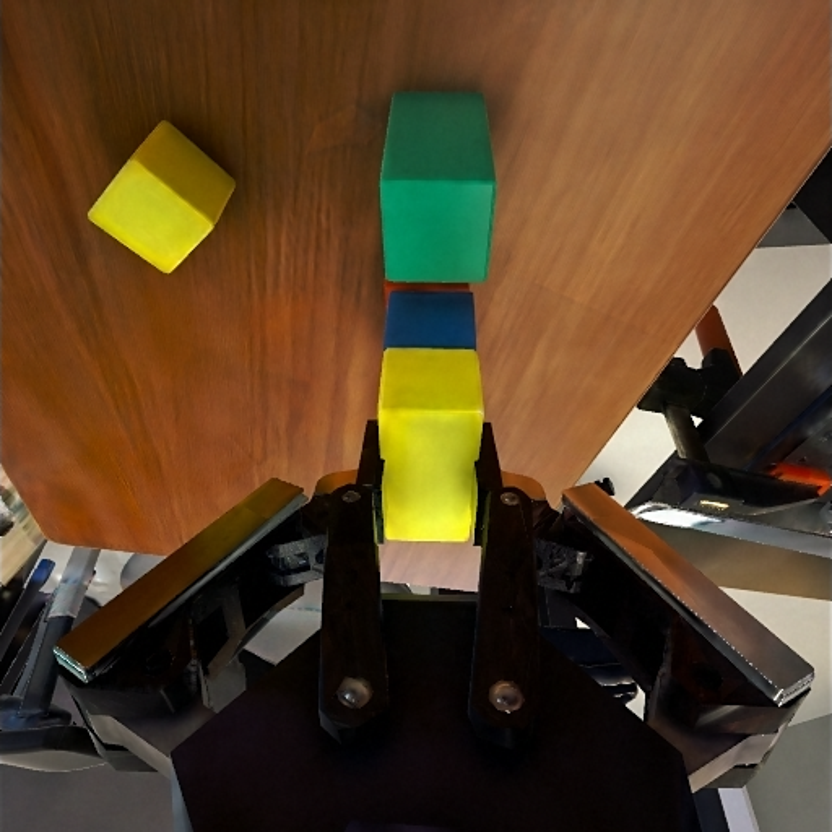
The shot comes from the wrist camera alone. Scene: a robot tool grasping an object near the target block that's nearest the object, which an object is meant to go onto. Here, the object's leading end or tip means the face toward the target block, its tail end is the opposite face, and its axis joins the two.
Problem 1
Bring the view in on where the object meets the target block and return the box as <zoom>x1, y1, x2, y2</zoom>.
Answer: <zoom>290, 250, 530, 490</zoom>
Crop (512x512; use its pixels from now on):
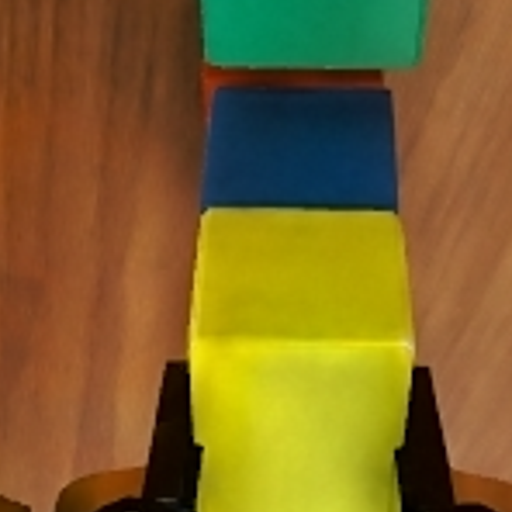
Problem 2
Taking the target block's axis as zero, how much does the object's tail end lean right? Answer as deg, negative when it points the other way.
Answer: 0
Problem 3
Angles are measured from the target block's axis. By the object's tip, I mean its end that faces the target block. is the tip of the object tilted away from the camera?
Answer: yes
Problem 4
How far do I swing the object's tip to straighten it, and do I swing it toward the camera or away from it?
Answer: 6°, toward the camera
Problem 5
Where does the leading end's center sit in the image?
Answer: [297, 358]
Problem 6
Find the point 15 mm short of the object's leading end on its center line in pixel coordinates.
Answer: [296, 426]
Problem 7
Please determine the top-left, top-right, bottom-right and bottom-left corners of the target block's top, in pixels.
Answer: [196, 205], [402, 208], [374, 458], [213, 455]
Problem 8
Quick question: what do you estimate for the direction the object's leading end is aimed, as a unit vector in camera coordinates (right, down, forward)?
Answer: [0.02, -0.68, 0.73]
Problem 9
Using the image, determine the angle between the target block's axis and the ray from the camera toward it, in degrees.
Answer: 48
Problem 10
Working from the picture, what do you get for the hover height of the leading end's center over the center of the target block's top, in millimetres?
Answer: 4.1
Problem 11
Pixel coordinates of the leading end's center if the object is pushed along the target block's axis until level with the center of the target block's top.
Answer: [297, 339]
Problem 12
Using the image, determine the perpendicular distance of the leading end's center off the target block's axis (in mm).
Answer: 1.8
